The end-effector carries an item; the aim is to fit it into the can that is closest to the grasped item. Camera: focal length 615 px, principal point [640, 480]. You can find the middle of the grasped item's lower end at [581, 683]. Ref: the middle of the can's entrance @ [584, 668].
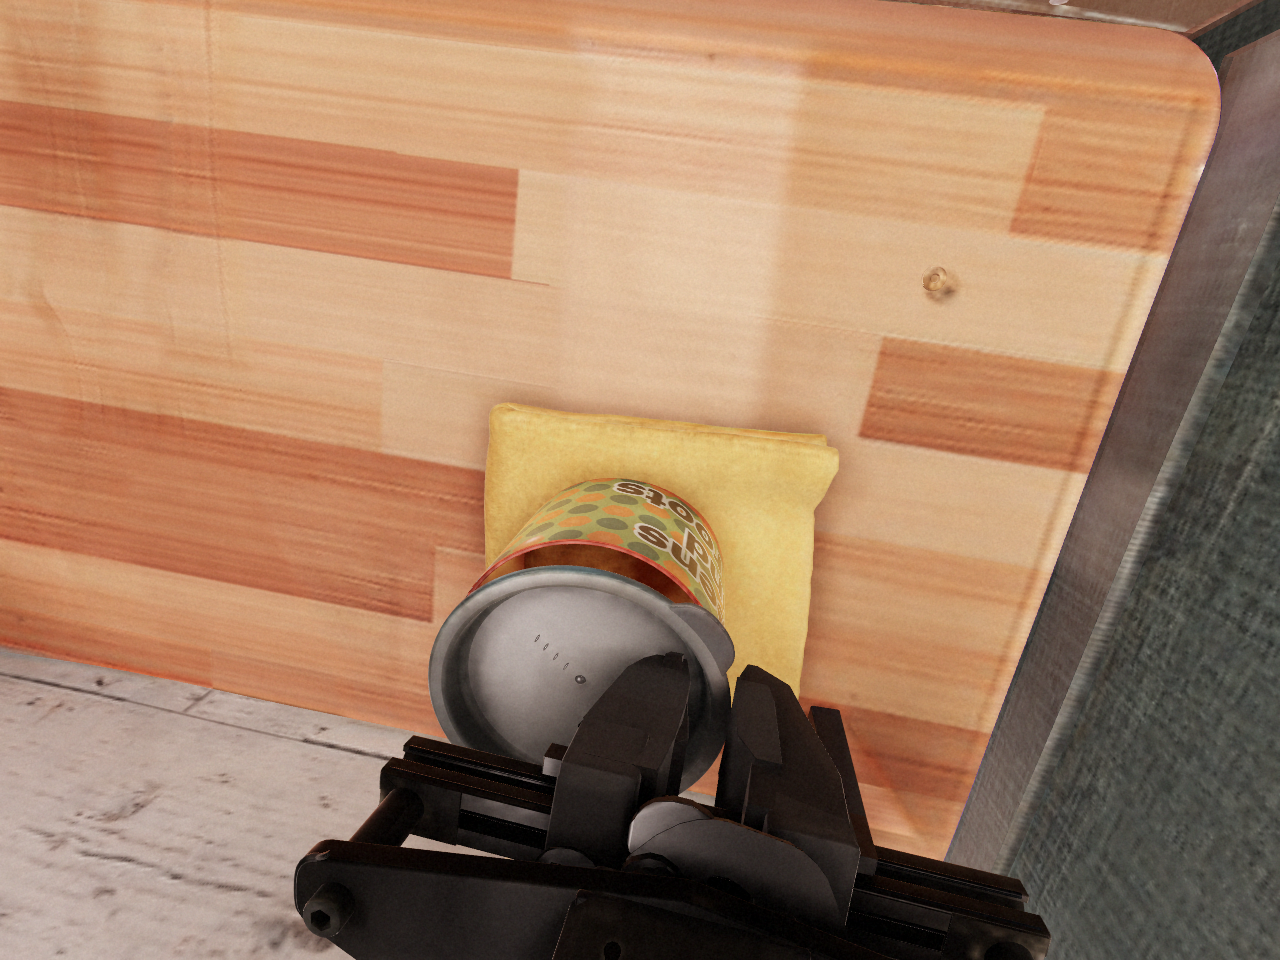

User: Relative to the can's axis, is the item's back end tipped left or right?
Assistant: Right
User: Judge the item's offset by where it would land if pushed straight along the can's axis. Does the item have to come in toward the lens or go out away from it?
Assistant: in
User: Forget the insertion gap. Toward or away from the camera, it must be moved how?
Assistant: Toward the camera
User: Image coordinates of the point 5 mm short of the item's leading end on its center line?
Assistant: [577, 698]
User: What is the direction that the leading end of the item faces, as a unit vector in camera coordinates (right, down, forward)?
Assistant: [0.11, -0.37, 0.92]
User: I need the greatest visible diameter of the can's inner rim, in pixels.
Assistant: 268 px
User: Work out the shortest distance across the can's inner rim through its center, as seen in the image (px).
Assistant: 228 px
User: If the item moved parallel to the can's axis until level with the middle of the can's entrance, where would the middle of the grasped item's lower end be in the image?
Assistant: [584, 674]
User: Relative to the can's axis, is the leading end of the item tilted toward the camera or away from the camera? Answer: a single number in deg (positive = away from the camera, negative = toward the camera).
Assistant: -4.7
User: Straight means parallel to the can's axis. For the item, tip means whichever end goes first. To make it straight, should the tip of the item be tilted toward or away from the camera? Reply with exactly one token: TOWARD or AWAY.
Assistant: AWAY
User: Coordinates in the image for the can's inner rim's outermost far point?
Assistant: [547, 769]
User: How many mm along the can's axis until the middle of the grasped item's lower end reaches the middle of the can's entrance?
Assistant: 3.2 mm
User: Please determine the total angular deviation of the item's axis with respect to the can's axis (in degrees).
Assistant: 5.6 deg
